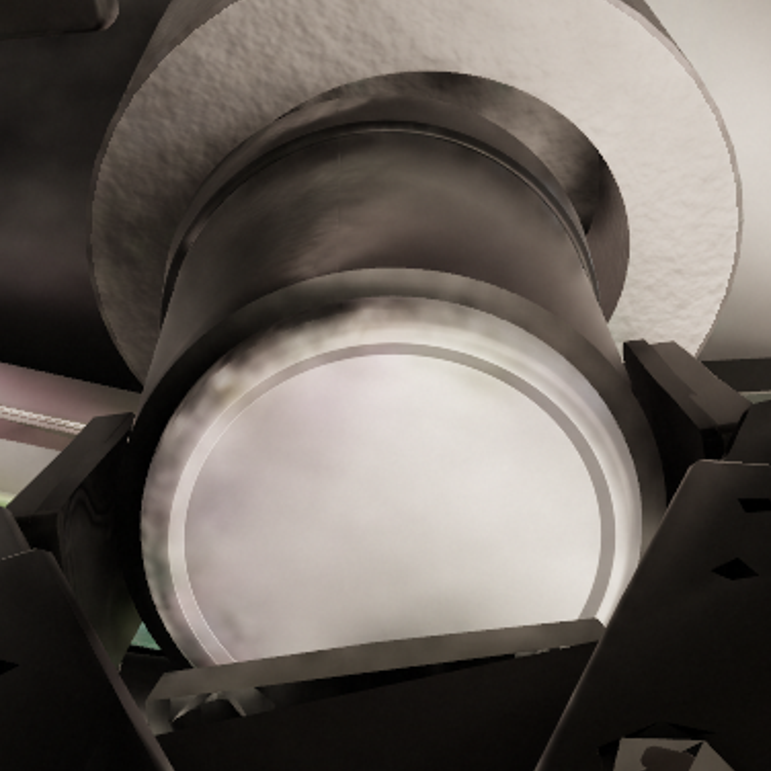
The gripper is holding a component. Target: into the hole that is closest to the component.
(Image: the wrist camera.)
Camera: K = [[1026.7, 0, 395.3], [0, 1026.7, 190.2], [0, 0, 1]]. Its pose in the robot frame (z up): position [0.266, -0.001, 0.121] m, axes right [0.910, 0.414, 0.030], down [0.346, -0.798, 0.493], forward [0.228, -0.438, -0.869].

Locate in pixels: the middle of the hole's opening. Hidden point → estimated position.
x=416, y=267
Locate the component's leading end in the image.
x=379, y=302
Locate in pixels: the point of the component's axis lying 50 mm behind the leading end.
x=383, y=445
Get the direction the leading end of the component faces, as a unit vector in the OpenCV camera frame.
[-0.02, -0.26, 0.96]
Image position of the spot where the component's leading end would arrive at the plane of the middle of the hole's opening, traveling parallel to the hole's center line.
x=378, y=272
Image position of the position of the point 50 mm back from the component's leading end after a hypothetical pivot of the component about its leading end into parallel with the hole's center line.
x=385, y=521
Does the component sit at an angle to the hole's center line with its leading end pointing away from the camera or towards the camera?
away
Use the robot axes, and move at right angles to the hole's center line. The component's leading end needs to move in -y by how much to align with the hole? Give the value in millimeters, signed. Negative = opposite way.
-4
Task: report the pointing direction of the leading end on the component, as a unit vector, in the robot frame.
[0.11, -0.22, -0.97]
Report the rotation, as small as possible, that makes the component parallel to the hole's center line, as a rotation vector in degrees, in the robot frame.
[13, 6, 0]
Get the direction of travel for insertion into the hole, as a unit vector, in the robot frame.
[0.00, 0.00, -1.00]
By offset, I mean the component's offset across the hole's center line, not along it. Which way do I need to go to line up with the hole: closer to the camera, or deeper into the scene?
Closer to the camera.
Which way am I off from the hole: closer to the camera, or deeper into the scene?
Deeper into the scene.
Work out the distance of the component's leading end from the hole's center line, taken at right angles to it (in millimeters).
7 mm
